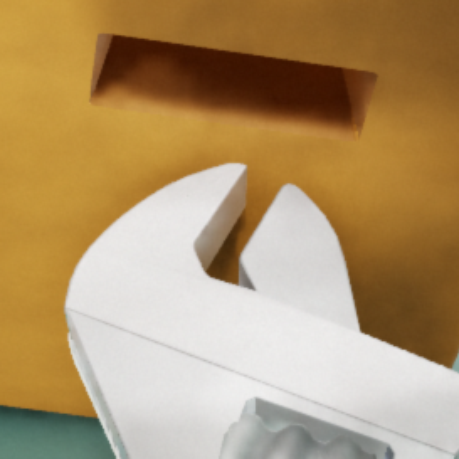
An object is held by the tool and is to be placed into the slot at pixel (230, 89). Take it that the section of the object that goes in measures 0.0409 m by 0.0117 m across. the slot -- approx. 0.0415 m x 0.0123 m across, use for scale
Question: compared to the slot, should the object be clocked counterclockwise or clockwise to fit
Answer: clockwise
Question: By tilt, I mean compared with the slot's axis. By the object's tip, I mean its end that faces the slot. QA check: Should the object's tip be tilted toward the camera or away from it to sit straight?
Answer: The tip should be tilted 13° away from the camera.
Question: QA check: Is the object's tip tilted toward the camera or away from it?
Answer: The tip is tilted 13° toward the camera.
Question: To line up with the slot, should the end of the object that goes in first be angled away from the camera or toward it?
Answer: away
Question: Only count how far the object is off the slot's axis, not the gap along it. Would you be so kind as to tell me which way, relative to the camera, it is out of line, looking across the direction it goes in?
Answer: Away from the camera
